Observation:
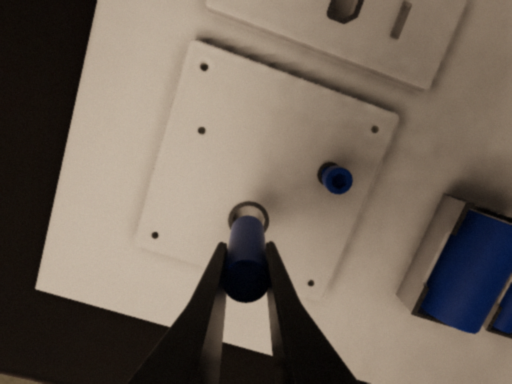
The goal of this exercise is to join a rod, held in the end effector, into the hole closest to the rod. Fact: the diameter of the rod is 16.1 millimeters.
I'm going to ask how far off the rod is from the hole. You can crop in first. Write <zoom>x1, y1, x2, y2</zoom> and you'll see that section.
<zoom>180, 180, 290, 290</zoom>
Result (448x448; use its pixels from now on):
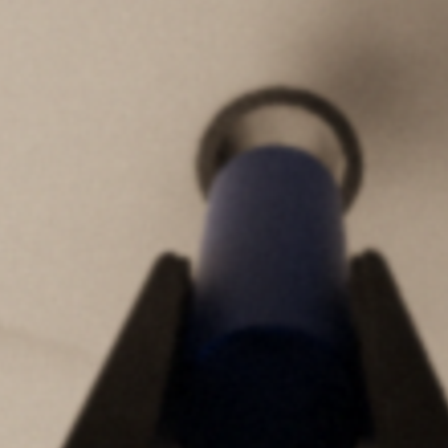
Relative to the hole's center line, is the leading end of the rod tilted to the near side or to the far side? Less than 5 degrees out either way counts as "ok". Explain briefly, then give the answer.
If it were straight, the rod would be seen about 20° from end-on
It's seen about 20° from end-on
Its back end leans 20 - 20 = 0°
Final answer: ok
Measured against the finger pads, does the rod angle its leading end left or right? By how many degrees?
0 degrees
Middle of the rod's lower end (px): (275, 207)
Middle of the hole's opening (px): (280, 167)
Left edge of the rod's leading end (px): (207, 207)
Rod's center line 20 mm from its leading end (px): (272, 274)
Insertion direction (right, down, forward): [-0.02, -0.22, 0.98]
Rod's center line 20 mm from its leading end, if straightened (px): (274, 271)
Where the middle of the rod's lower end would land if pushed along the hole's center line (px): (275, 167)
